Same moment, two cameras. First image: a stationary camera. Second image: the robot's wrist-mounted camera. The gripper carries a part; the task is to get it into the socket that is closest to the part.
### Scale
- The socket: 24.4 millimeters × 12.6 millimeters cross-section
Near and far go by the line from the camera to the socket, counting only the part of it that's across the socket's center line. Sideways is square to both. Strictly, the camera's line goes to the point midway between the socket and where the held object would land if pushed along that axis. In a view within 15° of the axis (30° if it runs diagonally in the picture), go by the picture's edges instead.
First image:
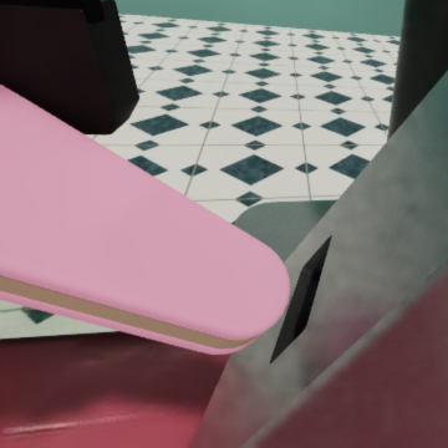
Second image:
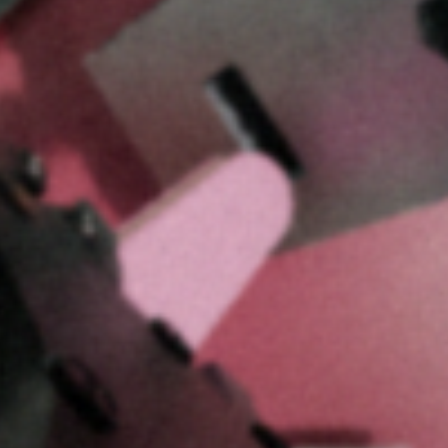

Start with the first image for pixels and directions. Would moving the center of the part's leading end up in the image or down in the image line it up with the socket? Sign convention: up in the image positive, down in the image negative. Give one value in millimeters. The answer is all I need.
5

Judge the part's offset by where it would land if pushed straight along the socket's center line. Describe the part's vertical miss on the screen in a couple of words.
Too far down

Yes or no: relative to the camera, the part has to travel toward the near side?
No

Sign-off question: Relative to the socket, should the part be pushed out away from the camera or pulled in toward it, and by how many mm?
Out away from the camera, 7 mm

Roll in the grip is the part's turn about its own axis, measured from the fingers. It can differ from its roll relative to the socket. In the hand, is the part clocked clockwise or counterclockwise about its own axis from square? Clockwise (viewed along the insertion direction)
Clockwise

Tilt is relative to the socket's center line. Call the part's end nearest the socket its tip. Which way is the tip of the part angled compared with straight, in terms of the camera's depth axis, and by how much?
Away from the camera, 4.6°

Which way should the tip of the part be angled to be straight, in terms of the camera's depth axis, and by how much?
Toward the camera, 4.6°

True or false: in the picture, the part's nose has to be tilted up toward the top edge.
False

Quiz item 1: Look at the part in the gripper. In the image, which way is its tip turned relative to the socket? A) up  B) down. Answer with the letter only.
A

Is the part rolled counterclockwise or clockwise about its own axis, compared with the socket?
Clockwise
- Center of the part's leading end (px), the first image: (276, 312)
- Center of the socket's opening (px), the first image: (303, 292)
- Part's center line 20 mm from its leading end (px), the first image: (164, 262)
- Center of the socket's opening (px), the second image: (253, 128)
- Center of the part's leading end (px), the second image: (267, 175)
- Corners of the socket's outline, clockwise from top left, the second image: (199, 83), (235, 62), (309, 175), (270, 190)
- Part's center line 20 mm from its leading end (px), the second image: (201, 240)
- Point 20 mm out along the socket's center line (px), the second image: (178, 182)
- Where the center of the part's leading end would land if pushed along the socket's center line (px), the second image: (282, 163)
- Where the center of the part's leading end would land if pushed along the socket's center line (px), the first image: (296, 323)

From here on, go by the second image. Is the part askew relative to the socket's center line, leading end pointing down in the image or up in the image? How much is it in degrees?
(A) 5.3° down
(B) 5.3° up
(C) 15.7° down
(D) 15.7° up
B

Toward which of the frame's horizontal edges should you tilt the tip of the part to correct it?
Toward the bottom edge

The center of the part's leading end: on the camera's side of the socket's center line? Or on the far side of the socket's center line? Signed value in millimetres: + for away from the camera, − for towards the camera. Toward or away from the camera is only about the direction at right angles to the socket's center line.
0

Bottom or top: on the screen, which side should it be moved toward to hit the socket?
top
